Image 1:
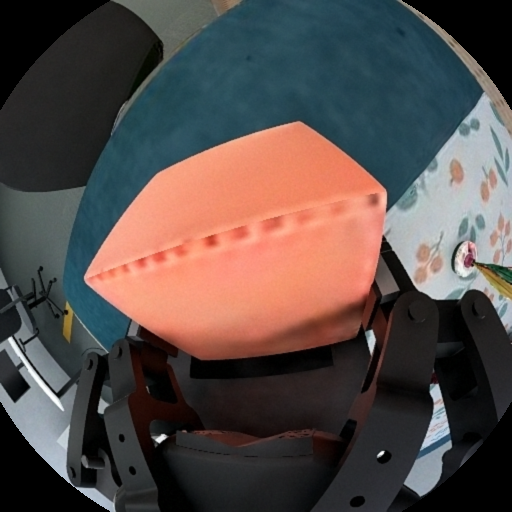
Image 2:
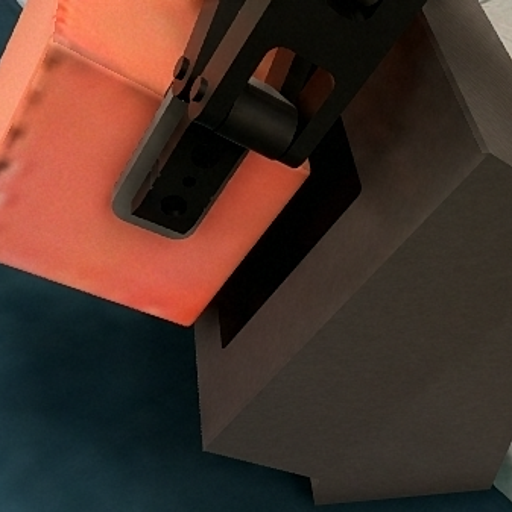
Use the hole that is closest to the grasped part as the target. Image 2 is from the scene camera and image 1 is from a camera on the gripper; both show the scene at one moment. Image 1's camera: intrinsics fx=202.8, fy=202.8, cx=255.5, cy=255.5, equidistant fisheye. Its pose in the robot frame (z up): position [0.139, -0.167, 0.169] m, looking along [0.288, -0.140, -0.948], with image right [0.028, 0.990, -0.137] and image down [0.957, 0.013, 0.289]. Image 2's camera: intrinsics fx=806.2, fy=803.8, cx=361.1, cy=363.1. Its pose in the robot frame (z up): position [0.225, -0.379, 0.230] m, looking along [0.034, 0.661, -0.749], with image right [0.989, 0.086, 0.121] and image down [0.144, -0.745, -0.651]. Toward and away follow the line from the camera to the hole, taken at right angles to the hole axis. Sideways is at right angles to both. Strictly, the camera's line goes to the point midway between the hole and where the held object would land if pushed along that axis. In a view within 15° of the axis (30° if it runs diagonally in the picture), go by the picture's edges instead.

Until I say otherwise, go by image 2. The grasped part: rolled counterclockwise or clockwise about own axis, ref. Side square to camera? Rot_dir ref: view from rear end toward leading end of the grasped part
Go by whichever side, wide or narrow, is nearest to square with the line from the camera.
Clockwise

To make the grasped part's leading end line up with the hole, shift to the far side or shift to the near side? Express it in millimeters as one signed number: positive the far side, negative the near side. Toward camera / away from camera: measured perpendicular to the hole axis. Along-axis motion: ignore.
-13

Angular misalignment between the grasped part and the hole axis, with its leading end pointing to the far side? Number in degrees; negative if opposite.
-1
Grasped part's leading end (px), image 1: (269, 292)
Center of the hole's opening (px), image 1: (253, 314)
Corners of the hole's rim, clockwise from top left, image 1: (201, 278), (310, 251), (337, 364), (189, 378)
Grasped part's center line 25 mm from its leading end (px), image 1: (253, 262)
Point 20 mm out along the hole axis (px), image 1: (239, 296)
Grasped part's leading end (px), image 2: (237, 178)
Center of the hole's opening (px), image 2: (271, 192)
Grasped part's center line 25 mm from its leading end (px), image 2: (163, 143)
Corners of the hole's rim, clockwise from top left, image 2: (318, 39), (362, 190), (222, 351), (206, 193)
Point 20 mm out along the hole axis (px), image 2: (213, 164)
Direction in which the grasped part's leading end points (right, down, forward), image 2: [0.78, 0.29, 0.55]
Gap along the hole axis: 6 mm
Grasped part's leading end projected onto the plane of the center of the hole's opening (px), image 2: (254, 187)
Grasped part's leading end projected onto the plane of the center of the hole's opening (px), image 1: (272, 298)

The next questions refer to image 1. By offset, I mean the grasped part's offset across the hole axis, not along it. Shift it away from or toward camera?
Toward

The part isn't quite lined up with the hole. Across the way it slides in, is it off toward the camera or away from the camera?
away
